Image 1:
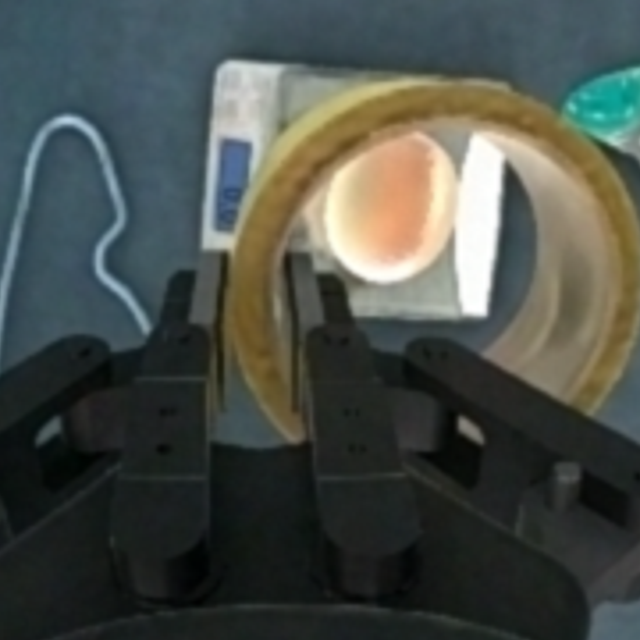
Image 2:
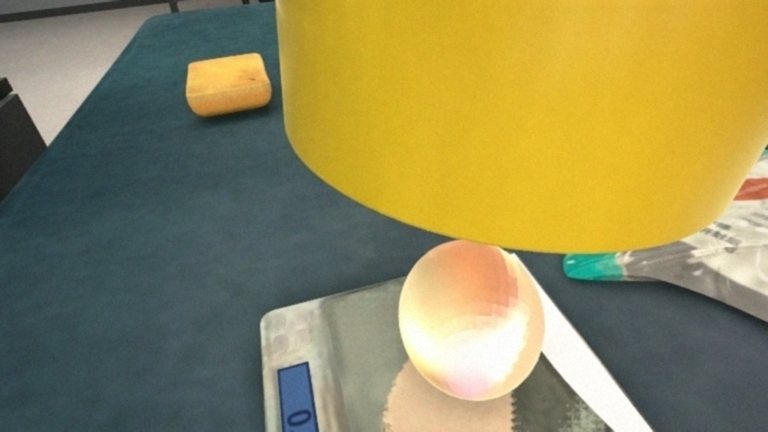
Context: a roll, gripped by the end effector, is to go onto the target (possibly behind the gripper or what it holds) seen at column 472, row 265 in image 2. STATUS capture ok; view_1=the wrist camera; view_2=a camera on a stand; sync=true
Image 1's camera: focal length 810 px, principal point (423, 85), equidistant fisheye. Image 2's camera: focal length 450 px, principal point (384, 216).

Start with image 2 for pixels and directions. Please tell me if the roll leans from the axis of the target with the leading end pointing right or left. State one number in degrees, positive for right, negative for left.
-6.9
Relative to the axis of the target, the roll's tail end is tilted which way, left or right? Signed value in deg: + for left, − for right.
-6.9
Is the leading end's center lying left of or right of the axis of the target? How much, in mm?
3 mm right
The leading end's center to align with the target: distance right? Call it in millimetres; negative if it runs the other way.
-3
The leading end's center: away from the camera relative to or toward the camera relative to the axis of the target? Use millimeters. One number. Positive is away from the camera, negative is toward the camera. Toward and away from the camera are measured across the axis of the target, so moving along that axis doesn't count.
-2
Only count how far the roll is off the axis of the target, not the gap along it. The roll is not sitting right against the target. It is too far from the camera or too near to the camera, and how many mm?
Too near to the camera, by 2 mm.
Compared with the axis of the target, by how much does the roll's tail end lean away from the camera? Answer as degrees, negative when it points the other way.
1.9
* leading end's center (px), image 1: (408, 253)
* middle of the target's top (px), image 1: (394, 217)
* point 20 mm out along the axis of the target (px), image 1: (397, 226)
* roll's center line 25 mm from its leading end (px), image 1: (425, 273)
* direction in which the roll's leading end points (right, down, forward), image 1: [-0.21, -0.02, 0.98]
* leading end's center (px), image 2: (494, 121)
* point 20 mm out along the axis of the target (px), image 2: (476, 214)
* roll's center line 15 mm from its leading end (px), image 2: (508, 59)
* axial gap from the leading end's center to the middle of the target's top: 51 mm
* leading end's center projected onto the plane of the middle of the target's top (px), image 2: (481, 270)
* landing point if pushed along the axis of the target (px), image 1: (397, 226)
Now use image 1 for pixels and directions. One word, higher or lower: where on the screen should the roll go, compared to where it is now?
higher
